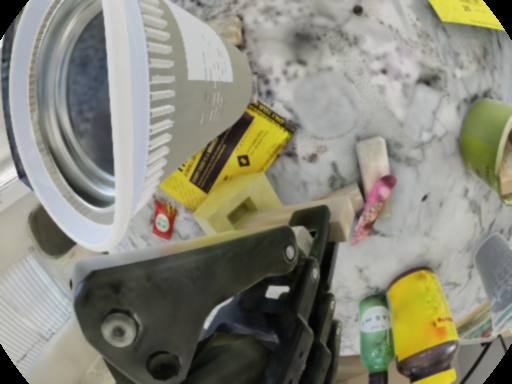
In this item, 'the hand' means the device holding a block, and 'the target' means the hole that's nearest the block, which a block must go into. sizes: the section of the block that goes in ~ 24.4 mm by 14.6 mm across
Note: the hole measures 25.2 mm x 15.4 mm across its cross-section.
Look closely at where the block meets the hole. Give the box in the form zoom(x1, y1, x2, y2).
zoom(180, 140, 350, 310)
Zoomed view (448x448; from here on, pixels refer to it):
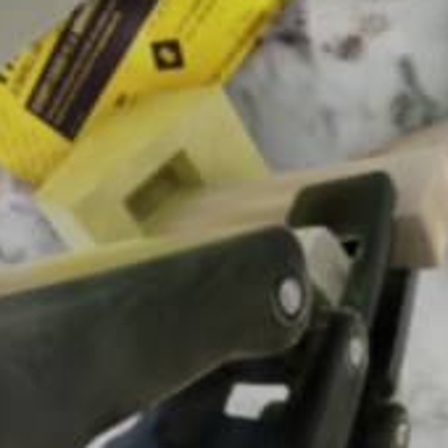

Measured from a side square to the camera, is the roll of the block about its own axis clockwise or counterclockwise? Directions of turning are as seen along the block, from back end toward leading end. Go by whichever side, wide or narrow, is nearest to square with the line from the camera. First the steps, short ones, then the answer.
Across its leading end, its midline runs from (175, 210) to (199, 250)
Square to the camera, that would run from (185, 205) to (189, 256)
So it's rolled about 35° counterclockwise
Final answer: Counterclockwise

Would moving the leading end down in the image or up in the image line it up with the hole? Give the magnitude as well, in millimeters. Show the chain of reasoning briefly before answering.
Leading end at (187, 230), hole at (166, 194)
Gap along the axis ≈ 5.1 mm
Pushed straight in, it lands at (178, 228)
Its miss has a component of 31.6 px down in the image
Scale that way ≈ 3.4 px/mm
Offset = 31.6 / 3.4 = 9.3 mm
Final answer: 9.3 mm up

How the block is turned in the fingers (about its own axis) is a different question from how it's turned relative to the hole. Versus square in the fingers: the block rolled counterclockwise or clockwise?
Clockwise

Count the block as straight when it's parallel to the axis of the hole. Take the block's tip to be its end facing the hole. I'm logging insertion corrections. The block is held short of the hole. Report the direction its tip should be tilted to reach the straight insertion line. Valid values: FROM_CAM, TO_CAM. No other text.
FROM_CAM

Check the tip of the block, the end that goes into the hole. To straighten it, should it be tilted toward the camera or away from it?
Away from it

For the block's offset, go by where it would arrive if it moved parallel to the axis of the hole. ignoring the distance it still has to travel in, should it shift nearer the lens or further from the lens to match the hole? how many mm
nearer the lens, 6.3 mm

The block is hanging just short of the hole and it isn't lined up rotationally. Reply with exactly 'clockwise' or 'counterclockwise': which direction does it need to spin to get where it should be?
counterclockwise

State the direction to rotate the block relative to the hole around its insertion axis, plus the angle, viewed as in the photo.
counterclockwise, 3°

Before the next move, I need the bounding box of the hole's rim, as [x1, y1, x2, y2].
[120, 147, 207, 241]

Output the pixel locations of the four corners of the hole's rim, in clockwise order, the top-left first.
(120, 200), (182, 147), (207, 187), (149, 241)

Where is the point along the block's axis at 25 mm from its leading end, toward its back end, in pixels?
(254, 225)

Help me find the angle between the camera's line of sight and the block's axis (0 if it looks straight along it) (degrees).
44

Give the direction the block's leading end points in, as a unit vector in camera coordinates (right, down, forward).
[-0.71, 0.18, 0.68]

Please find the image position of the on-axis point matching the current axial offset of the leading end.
(175, 195)

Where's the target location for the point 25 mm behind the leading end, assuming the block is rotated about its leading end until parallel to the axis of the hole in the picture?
(240, 243)

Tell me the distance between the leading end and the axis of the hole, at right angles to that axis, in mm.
11.2
